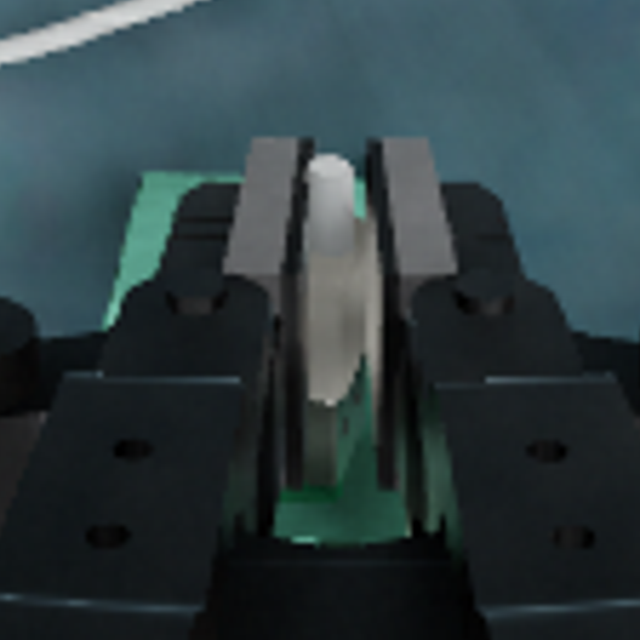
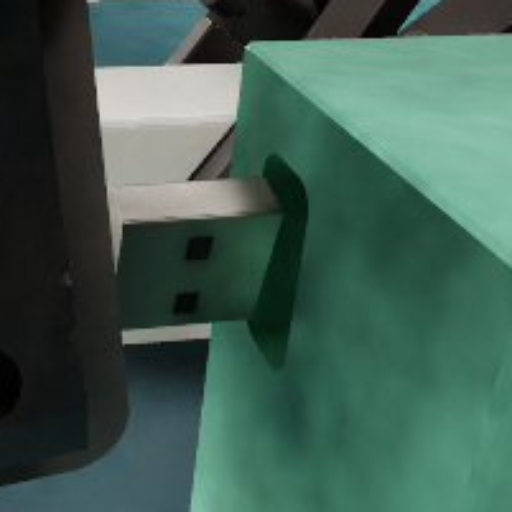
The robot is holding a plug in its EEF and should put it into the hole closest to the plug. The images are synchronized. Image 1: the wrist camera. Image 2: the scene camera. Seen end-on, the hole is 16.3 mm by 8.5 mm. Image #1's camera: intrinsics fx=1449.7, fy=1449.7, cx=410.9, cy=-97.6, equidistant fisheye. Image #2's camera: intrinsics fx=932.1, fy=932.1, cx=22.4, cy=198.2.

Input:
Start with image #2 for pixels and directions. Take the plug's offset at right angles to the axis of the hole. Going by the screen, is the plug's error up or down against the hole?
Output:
The error is up on the screen.
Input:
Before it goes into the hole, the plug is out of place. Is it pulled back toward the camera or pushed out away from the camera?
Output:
Pushed out
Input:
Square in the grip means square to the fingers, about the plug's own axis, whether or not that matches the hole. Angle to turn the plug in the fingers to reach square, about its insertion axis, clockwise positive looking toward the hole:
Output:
-16°
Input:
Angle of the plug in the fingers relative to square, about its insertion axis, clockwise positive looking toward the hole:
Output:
+16°
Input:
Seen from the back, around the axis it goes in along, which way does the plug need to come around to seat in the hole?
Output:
Counterclockwise
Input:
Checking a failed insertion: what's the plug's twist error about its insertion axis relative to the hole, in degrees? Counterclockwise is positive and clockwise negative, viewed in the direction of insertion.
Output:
-15°
